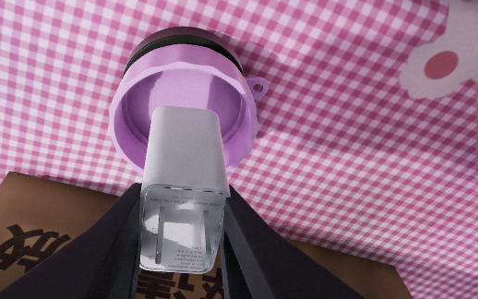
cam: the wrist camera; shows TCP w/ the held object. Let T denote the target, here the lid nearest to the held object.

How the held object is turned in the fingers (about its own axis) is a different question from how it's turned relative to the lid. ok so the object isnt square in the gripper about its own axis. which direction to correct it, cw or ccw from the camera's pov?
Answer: ccw
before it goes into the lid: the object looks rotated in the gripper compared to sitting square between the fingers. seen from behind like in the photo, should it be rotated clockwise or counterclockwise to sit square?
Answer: counterclockwise
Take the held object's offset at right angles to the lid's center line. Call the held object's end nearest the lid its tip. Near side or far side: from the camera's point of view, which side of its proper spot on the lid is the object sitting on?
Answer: Near side
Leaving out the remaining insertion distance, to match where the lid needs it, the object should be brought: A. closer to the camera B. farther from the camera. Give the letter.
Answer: B
